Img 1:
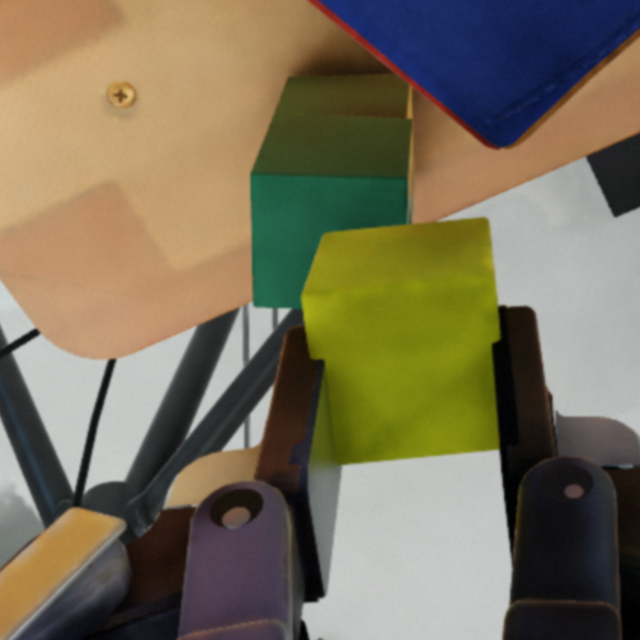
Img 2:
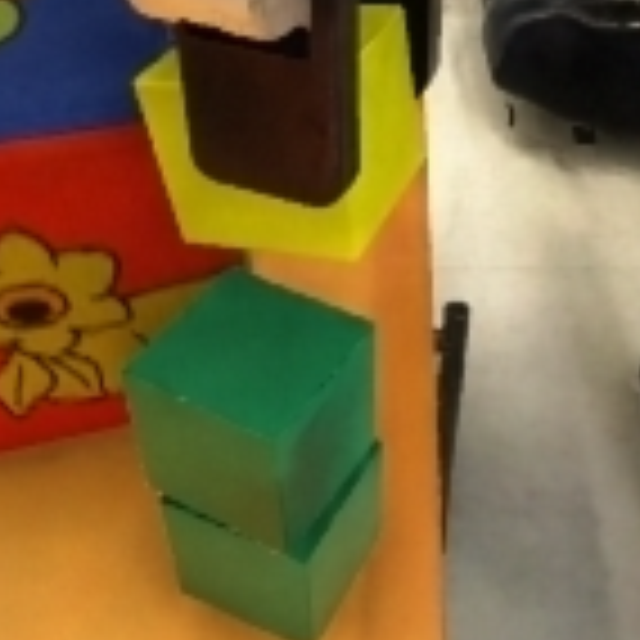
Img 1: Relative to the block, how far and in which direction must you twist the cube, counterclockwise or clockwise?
Twist it 8.5° clockwise.
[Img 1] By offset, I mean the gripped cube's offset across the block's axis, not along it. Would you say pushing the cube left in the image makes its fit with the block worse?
No
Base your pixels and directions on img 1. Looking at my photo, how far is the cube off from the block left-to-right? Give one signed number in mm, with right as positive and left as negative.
+17 mm
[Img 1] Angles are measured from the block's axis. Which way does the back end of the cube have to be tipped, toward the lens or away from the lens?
Away from the lens
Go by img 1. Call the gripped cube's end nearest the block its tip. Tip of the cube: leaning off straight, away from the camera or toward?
Away
